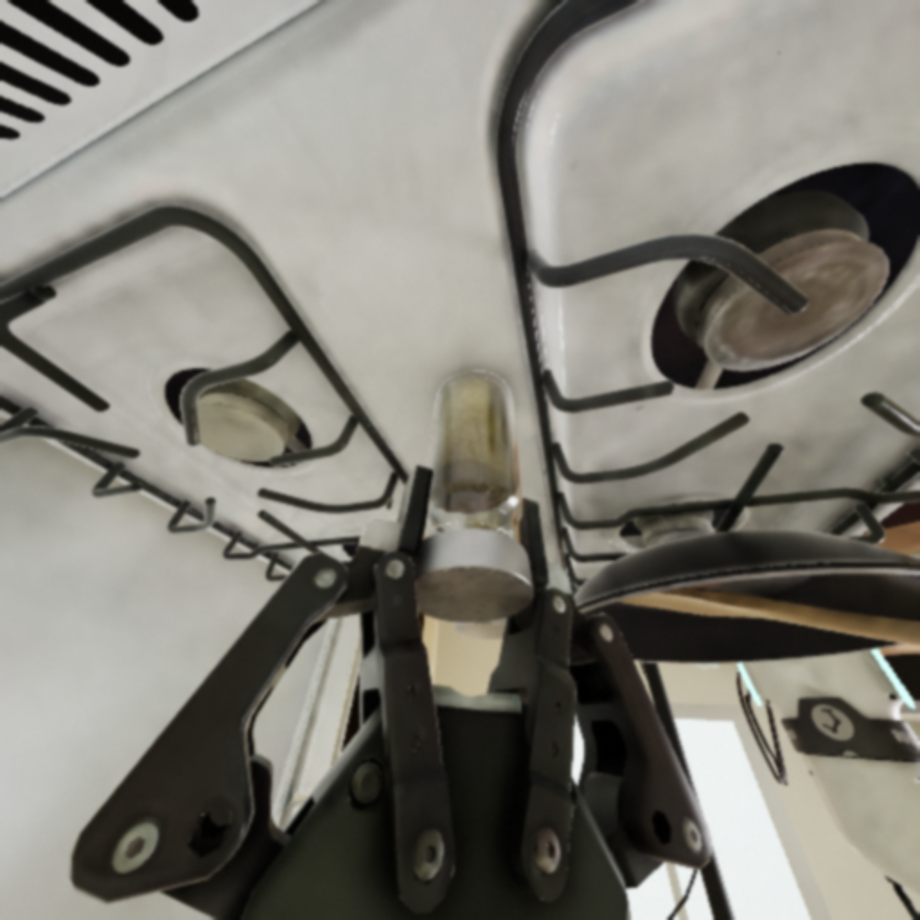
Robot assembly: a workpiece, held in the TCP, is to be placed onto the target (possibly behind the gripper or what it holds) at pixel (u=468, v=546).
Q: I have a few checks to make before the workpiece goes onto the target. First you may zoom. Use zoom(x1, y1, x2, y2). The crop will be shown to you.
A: zoom(340, 470, 540, 670)
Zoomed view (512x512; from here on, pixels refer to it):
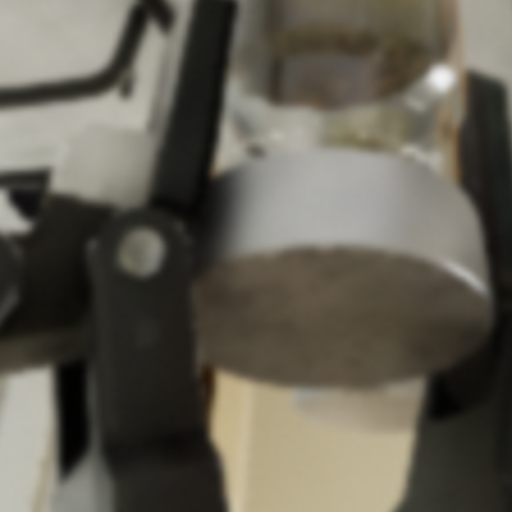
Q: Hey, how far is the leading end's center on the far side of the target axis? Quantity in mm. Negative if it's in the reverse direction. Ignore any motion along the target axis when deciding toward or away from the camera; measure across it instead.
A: 2
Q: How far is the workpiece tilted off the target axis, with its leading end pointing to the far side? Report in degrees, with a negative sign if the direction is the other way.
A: 6.3
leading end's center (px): (327,234)
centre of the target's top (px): (328,193)
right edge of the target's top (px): (459,200)
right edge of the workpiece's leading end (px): (478,236)
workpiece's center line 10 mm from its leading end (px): (327,301)
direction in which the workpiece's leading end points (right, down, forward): [0.01, -0.68, 0.73]
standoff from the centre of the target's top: 6 mm
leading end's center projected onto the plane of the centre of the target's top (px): (328,198)
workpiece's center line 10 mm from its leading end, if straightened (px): (324,304)
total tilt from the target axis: 6.8 degrees
